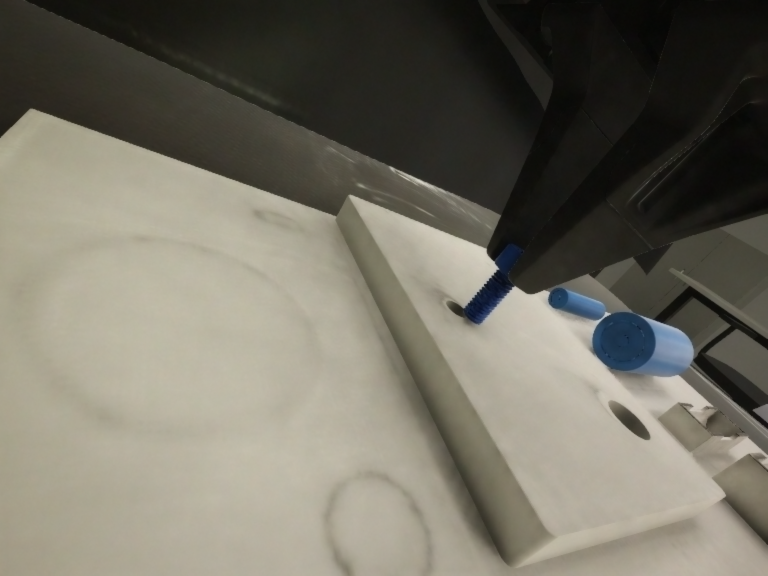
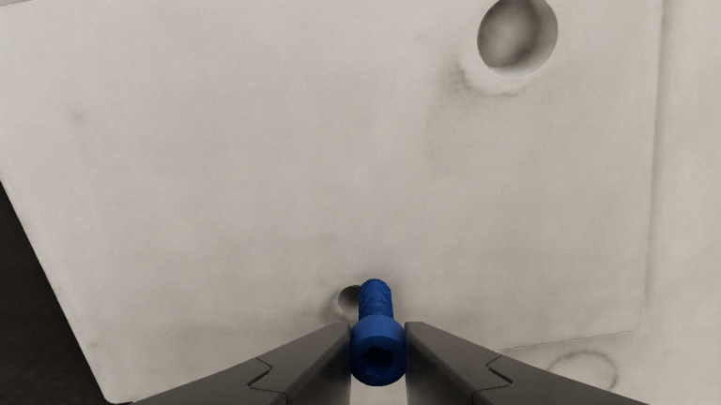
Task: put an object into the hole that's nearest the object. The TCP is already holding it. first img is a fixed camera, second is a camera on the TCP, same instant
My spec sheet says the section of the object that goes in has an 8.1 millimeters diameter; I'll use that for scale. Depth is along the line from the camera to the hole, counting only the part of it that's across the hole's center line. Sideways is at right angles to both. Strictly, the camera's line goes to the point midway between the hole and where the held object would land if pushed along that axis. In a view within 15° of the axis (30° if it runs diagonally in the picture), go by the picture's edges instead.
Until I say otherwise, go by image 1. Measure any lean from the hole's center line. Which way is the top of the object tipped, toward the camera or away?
away
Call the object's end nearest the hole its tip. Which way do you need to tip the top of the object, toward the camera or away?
toward
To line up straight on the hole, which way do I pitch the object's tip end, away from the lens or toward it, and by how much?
Away from the lens, 3°
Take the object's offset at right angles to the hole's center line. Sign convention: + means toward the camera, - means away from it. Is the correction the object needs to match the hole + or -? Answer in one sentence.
The correction is -.
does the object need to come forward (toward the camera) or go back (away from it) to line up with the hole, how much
back, 1.6 mm
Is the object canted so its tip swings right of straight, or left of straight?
Left
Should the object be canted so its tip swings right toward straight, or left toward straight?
Right
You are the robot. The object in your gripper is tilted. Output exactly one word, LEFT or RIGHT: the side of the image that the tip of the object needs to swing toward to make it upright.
RIGHT
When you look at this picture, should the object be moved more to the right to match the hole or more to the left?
left
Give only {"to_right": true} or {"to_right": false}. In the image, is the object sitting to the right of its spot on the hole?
{"to_right": true}
